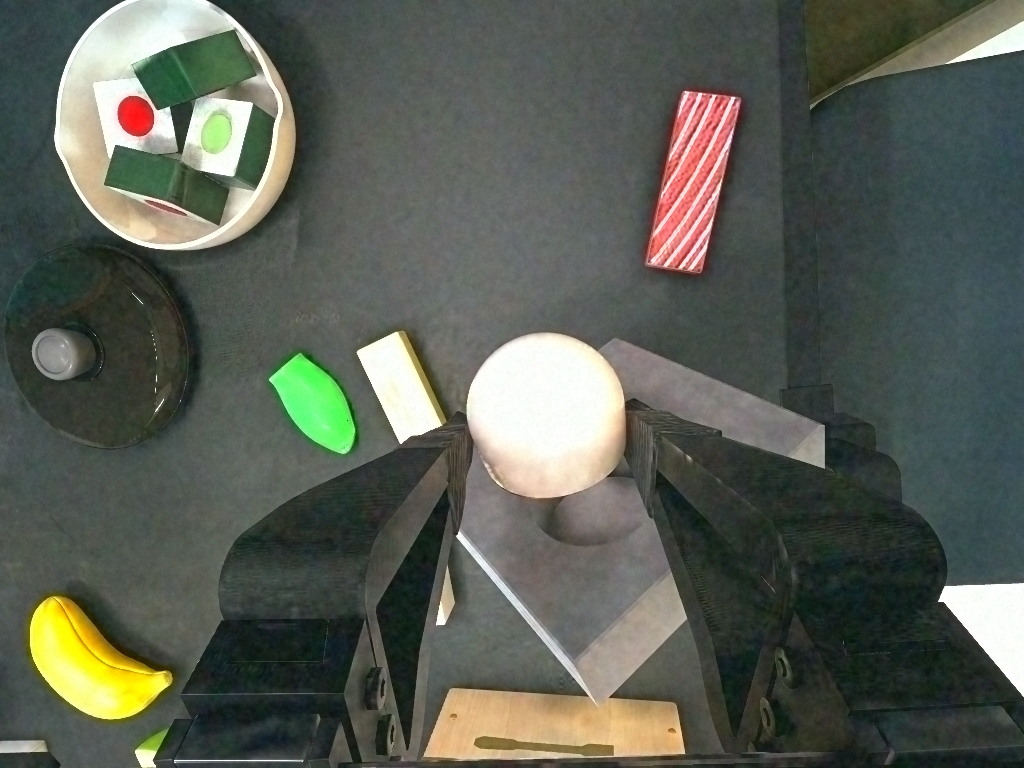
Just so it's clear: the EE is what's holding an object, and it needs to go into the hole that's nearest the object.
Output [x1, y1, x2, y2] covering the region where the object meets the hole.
[350, 280, 760, 690]
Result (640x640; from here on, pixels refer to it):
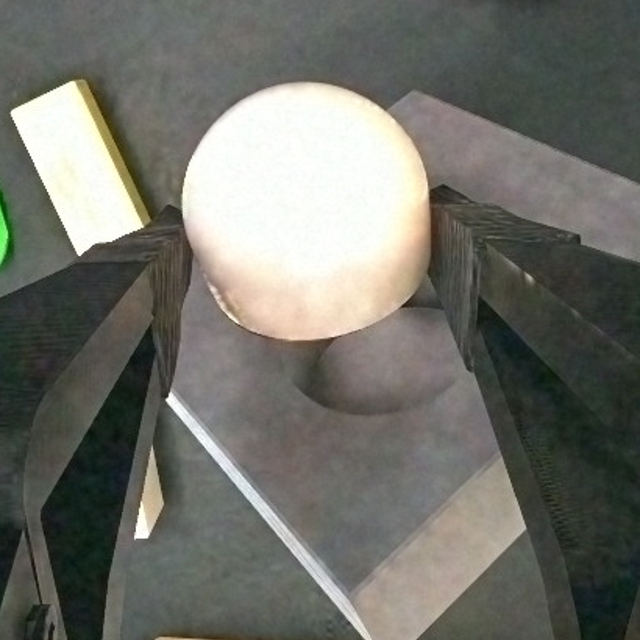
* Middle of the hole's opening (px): (380, 324)
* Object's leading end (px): (319, 263)
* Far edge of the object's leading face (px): (296, 201)
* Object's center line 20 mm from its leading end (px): (296, 166)
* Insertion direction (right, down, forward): [0.33, 0.75, 0.58]
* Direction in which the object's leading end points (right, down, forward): [0.22, 0.81, 0.54]
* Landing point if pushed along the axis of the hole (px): (364, 371)

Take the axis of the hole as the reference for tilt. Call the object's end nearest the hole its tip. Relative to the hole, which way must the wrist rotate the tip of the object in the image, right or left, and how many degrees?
Right, 7 degrees

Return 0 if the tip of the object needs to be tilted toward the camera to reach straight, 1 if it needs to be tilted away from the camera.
1

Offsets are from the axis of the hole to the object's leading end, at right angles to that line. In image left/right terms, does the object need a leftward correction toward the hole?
No

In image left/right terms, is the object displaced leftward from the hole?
Yes

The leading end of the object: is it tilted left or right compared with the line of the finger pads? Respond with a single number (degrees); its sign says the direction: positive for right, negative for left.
10

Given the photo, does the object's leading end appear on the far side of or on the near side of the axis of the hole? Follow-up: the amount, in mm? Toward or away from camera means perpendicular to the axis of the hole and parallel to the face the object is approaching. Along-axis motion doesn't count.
9.2 mm to the near side
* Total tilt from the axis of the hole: 8°
